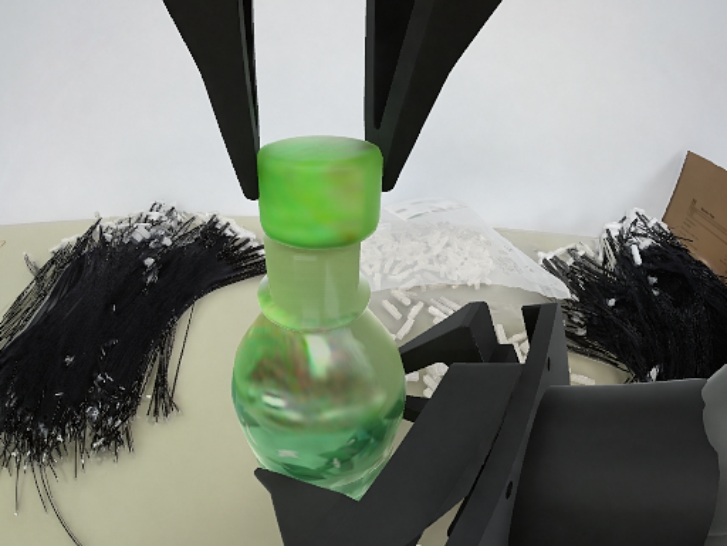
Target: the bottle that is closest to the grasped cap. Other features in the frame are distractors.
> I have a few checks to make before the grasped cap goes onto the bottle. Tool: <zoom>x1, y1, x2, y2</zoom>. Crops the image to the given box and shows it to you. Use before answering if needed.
<zoom>220, 90, 440, 310</zoom>
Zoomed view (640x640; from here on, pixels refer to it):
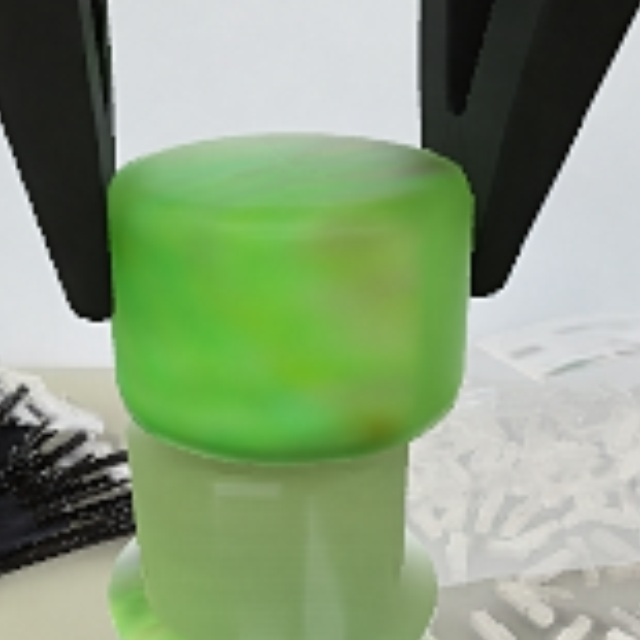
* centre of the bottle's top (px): (267, 419)
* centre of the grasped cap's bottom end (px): (290, 378)
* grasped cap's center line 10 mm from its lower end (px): (289, 270)
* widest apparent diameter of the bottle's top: 284 px
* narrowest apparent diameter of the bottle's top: 139 px
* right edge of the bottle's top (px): (411, 419)
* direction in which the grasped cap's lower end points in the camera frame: [-0.05, 0.82, 0.57]
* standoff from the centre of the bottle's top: 1.9 mm
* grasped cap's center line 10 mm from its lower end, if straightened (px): (291, 270)
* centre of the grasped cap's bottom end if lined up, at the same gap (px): (267, 399)
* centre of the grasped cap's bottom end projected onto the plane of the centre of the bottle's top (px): (290, 397)

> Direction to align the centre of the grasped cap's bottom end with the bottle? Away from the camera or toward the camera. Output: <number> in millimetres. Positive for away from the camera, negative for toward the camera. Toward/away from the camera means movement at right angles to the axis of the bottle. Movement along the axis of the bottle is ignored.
-4.1

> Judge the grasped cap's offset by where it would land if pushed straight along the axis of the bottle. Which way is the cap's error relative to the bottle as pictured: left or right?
Right

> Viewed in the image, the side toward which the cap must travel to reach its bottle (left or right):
Left
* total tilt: 1°
